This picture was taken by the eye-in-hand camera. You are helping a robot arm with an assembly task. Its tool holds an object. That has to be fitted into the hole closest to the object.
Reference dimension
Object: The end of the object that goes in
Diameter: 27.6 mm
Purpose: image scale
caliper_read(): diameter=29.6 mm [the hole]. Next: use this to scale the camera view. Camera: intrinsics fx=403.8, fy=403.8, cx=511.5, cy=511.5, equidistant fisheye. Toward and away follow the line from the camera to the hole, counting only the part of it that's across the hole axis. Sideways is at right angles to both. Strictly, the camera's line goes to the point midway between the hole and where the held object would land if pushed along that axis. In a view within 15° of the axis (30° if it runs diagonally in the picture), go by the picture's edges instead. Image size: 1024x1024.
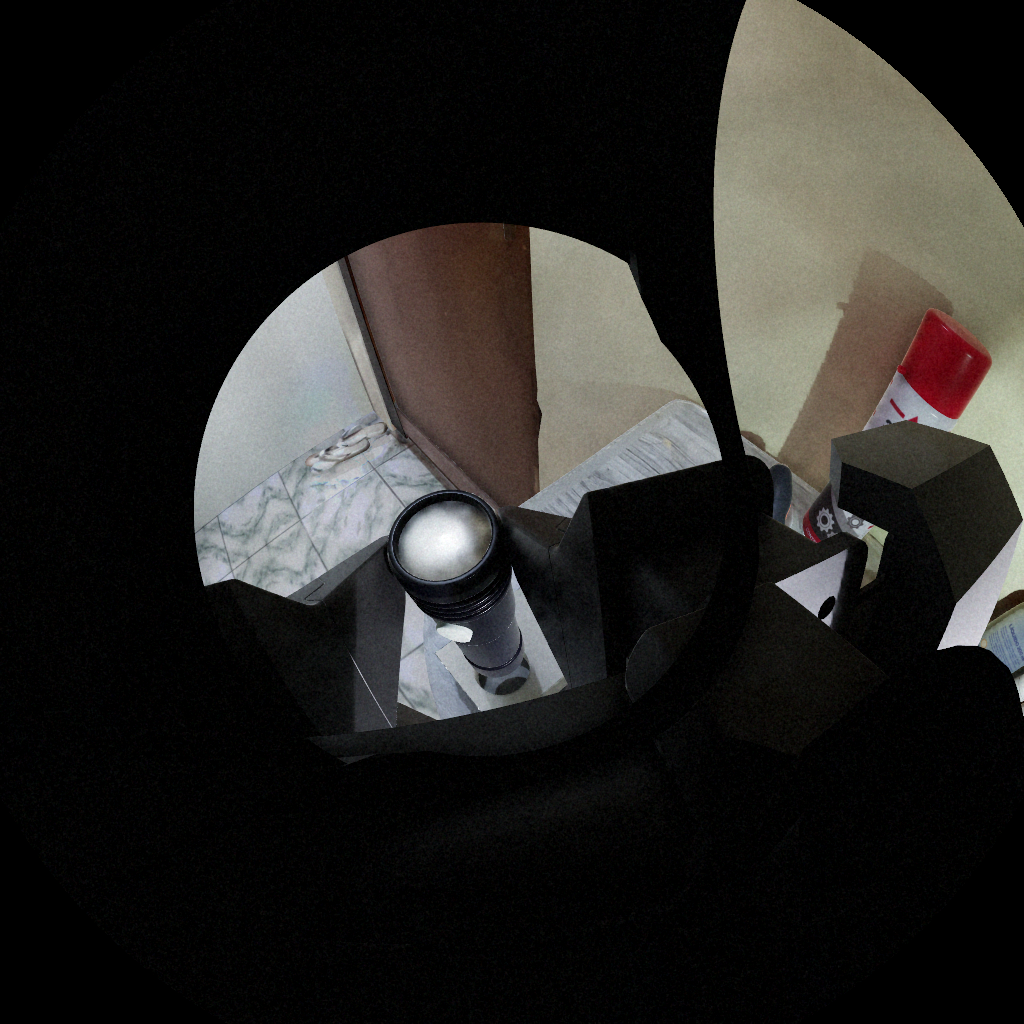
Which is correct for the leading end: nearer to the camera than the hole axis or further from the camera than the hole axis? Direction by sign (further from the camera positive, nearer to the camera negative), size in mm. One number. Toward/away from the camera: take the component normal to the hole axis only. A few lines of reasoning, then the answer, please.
Leading end at (495,650), hole at (501,667)
Gap along the axis ≈ 20.6 mm
Pushed straight in, it lands at (500,660)
Its miss has a component of 6.7 px further from the camera
Scale that way ≈ 1.82 px/mm
Offset = 6.7 / 1.82 = 3.7 mm
Answer: +3.7
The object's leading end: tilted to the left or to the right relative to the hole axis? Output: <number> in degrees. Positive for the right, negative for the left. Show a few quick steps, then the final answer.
Leading end at (495,650)
50 mm back along its center line: (477,613)
If it were straight, that would be at (479,613)
The difference has a component of 1.9 px to the left
At about 2.72 px/mm, that's 1.9 / 2.72 = 0.7 mm
Its rear end leans asin(0.7 / 50) = 1° that way, so its leading end points to the right
Answer: +1
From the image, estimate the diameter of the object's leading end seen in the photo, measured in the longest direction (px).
58 px
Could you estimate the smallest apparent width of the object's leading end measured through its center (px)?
54 px
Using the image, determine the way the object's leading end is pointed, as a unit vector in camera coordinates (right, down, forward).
[0.09, 0.58, 0.81]
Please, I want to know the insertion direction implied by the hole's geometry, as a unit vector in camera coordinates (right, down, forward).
[0.08, 0.58, 0.81]
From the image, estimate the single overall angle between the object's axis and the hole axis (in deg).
1°
